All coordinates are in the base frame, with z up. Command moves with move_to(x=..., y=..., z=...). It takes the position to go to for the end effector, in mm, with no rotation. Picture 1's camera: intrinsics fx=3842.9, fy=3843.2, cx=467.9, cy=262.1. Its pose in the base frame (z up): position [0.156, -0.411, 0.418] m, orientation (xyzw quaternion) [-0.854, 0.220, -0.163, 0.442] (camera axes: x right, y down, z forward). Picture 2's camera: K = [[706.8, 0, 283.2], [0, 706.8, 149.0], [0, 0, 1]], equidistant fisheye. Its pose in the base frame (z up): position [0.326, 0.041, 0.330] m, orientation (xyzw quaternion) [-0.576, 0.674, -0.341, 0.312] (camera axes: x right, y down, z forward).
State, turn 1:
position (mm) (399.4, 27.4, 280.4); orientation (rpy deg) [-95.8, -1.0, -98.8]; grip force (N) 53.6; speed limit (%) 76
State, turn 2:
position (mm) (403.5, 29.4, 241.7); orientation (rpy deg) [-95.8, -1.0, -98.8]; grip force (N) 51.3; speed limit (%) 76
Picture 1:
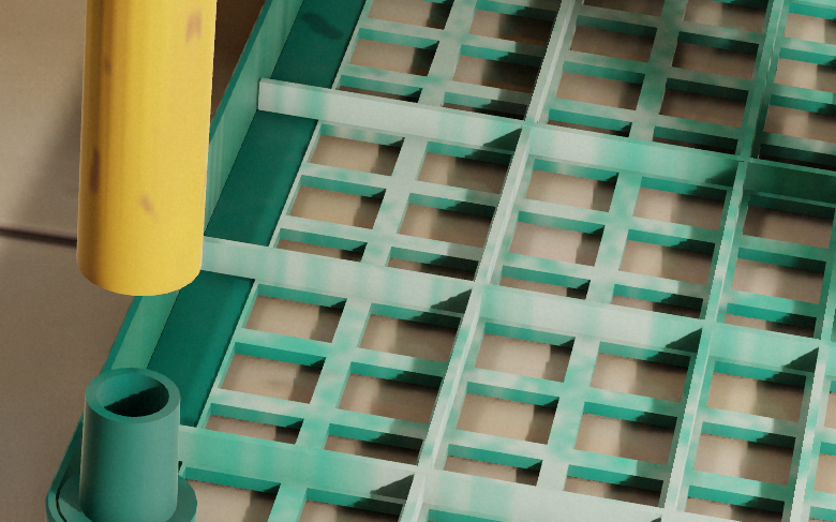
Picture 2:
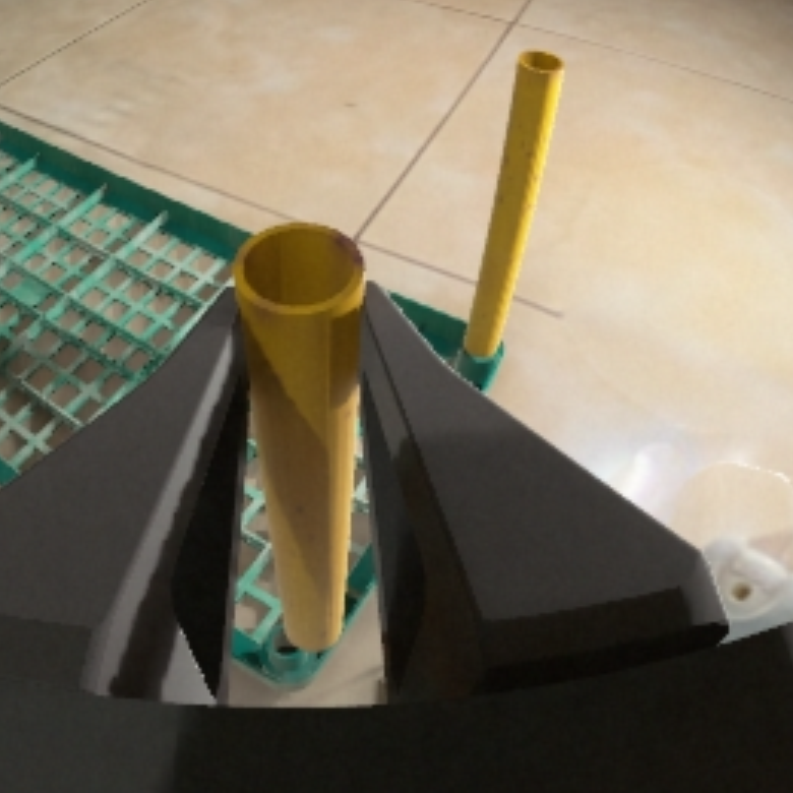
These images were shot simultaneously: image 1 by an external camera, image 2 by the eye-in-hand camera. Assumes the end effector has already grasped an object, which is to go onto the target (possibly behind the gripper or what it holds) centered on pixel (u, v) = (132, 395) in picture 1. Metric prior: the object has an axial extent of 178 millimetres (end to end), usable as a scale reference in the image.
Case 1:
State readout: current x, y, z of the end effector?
(403.5, 29.4, 241.7)
